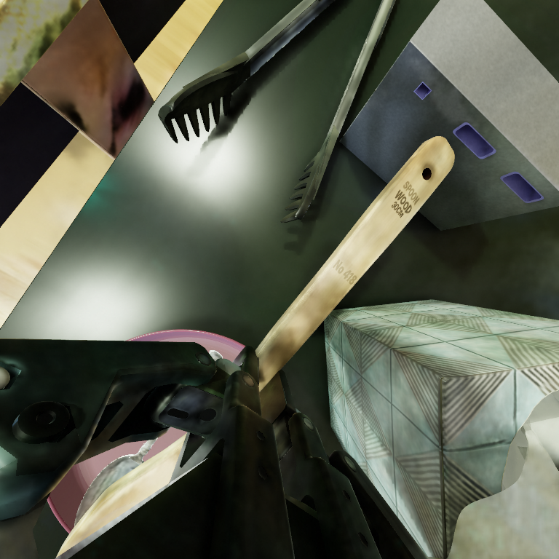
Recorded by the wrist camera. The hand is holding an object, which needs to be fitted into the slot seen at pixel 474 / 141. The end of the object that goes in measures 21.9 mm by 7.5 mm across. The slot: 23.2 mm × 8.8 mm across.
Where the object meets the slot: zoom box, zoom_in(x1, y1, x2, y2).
zoom_in(289, 70, 559, 340)
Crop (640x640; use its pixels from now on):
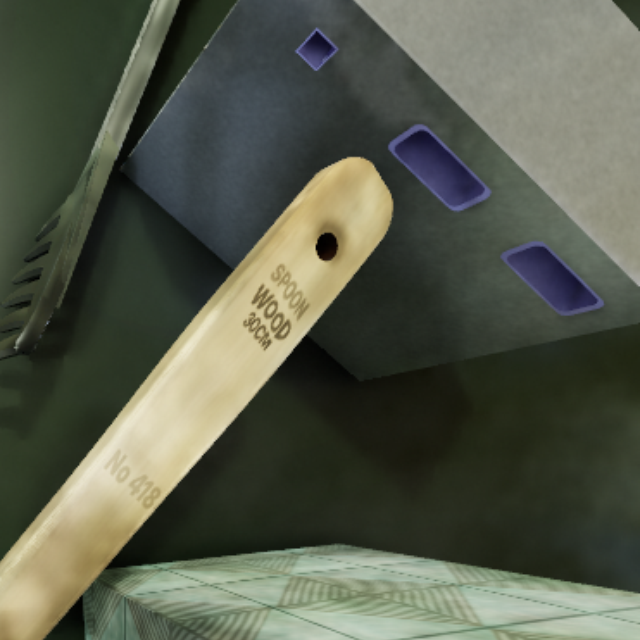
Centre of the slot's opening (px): (438, 169)
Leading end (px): (369, 181)
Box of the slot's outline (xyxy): [390, 126, 488, 208]
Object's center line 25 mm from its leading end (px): (303, 262)
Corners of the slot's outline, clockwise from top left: (390, 148), (423, 126), (488, 191), (452, 208)
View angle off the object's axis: 46°
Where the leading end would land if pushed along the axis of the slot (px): (420, 111)
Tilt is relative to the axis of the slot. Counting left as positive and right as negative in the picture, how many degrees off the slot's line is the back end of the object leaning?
3°
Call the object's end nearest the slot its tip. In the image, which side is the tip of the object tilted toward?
Right
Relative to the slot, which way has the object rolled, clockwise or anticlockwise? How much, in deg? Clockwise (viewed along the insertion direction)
11° clockwise
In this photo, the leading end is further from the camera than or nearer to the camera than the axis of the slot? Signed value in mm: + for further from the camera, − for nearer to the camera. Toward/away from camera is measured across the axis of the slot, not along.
-11.9
